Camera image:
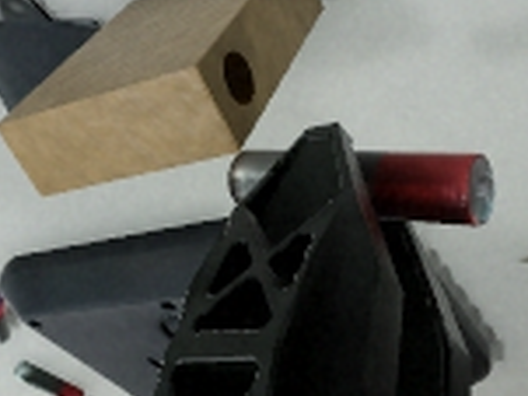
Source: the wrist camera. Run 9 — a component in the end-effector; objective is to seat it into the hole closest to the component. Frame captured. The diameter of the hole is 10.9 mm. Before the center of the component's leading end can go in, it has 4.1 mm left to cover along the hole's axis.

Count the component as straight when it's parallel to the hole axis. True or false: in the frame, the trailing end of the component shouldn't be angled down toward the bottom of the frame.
True
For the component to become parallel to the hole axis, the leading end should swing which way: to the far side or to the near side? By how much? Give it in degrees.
near side, 10.2 degrees
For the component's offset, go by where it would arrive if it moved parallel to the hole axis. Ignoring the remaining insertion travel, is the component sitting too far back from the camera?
No.
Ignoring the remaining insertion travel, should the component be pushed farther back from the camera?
Yes.
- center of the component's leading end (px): [244, 178]
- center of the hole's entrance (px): [239, 78]
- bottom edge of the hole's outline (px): [245, 105]
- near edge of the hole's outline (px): [224, 79]
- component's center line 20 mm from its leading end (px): [341, 183]
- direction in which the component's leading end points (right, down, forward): [-0.79, 0.06, 0.61]
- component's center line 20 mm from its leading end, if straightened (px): [347, 157]
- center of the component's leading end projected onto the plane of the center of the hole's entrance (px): [224, 182]
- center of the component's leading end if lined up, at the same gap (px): [257, 73]
